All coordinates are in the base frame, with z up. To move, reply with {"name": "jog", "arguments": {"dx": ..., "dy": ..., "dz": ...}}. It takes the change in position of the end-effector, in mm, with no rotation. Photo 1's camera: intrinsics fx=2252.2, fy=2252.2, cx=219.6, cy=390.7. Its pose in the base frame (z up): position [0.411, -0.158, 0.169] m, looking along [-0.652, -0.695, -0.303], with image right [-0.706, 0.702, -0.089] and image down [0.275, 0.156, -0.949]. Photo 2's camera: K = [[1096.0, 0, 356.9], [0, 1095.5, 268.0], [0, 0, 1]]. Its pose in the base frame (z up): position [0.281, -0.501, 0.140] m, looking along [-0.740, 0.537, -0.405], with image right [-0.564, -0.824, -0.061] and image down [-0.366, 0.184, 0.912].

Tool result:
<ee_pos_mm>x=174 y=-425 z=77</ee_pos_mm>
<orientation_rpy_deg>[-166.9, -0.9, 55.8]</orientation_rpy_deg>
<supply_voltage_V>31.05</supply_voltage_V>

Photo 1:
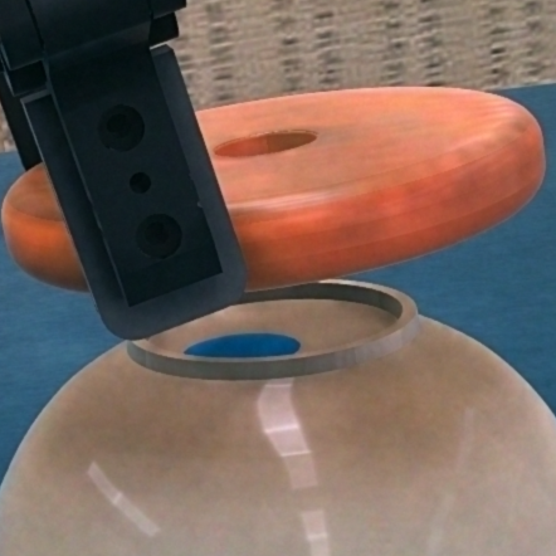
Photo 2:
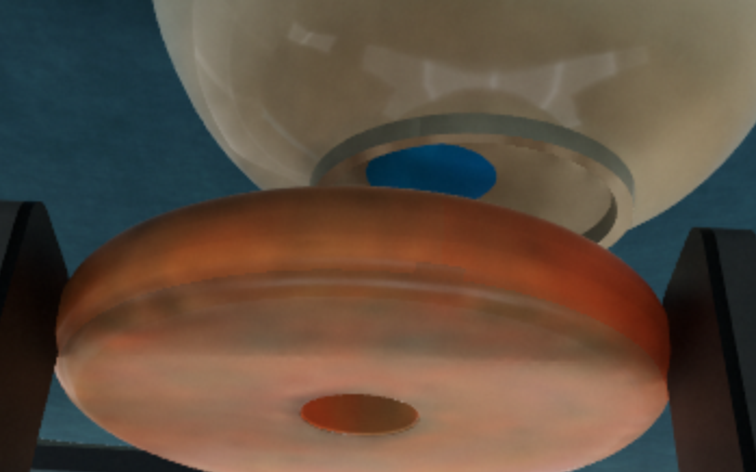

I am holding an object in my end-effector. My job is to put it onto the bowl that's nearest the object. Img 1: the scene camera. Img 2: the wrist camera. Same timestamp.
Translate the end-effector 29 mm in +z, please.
{"name": "jog", "arguments": {"dx": 0, "dy": 0, "dz": 29}}
